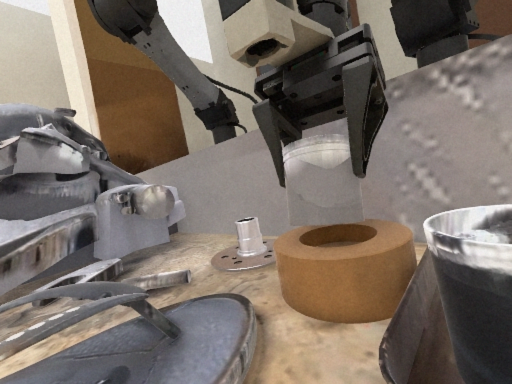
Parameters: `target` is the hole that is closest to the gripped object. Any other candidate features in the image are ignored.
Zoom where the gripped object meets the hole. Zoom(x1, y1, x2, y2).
zoom(230, 110, 400, 280)
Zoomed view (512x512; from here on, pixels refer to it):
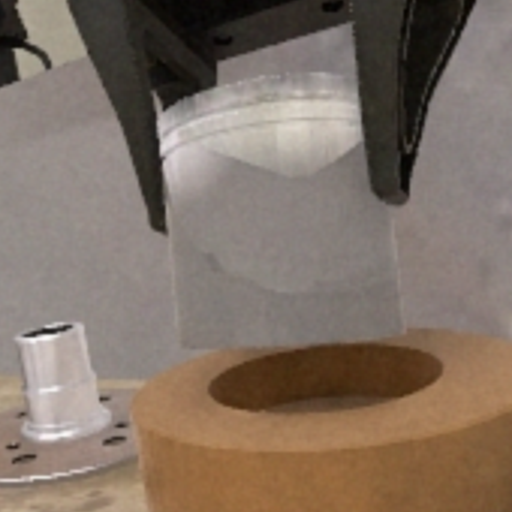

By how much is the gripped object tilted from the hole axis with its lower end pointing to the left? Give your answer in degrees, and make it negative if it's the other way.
3

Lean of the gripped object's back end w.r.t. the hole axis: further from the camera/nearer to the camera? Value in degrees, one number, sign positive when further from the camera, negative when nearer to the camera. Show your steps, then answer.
If it were straight, the gripped object would be seen about 77° from end-on
It's seen about 88° from end-on
Its back end leans 88 - 77 = 11° further from the camera, so its lower end points nearer to the camera
Final answer: 11
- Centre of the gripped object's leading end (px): (287, 340)
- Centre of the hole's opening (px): (319, 374)
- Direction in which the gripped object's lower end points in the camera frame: [0.07, 0.99, -0.11]
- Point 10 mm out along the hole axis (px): (313, 337)
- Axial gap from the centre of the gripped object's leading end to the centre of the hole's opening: 9.6 mm
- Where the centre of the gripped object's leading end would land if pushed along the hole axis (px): (293, 375)
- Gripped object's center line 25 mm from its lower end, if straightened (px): (272, 248)
